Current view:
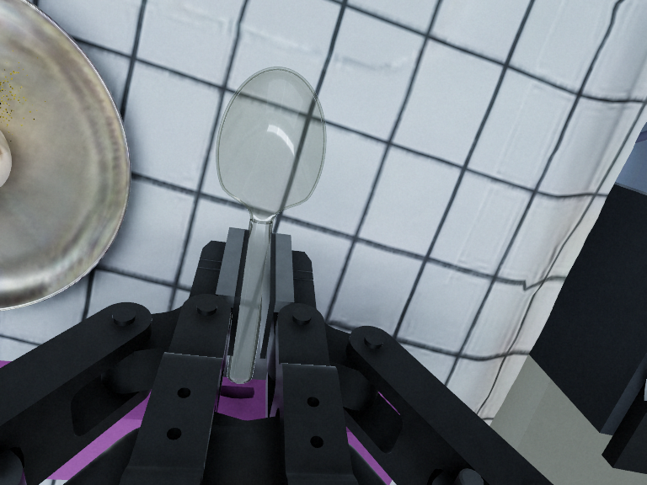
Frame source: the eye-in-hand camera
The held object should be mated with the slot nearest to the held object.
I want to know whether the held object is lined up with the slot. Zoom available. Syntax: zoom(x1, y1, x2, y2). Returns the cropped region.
zoom(180, 310, 290, 420)
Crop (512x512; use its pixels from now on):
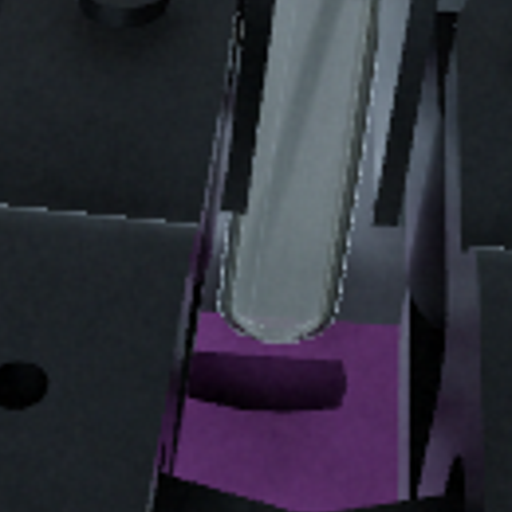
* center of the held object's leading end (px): [273, 340]
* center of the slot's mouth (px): [264, 383]
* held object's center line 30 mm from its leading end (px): [303, 121]
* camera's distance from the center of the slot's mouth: 22.0 cm
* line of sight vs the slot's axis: 36°
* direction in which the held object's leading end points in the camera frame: [-0.18, 0.78, 0.60]
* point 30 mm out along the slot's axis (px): [294, 164]
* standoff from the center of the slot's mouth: 3.4 mm
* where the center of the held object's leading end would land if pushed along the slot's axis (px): [270, 363]
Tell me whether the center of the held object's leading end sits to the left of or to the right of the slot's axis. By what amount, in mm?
right, 0.3 mm
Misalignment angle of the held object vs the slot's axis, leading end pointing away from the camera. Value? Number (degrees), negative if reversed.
1
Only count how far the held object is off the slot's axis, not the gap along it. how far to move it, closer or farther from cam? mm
closer, 2.2 mm
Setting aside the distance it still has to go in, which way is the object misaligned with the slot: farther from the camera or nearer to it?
Farther
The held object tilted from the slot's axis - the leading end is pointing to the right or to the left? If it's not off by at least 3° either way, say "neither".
neither
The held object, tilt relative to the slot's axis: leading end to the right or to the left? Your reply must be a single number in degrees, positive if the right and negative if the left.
0
